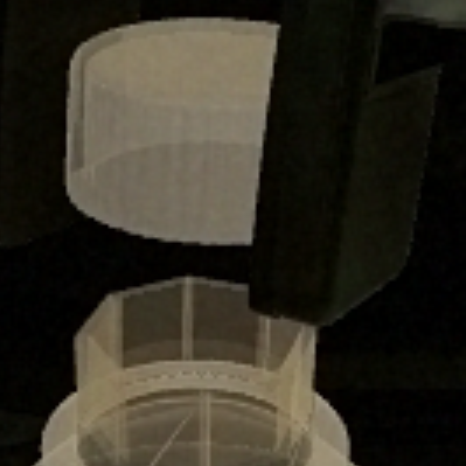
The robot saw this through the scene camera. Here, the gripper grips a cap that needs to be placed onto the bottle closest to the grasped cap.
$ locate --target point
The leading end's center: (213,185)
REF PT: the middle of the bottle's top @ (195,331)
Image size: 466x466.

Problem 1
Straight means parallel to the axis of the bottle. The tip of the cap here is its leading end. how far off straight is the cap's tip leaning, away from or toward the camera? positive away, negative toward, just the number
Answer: -1.9°

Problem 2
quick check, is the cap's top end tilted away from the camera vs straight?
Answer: yes

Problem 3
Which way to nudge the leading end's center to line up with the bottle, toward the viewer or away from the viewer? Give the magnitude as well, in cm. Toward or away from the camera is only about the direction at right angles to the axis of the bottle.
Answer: 0.65 cm toward

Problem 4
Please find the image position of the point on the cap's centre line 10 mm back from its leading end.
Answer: (219,88)

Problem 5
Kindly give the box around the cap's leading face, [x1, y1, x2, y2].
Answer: [66, 136, 361, 245]

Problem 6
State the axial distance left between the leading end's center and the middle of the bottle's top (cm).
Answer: 1.28

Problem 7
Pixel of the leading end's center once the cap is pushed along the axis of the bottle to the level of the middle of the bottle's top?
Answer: (209,300)
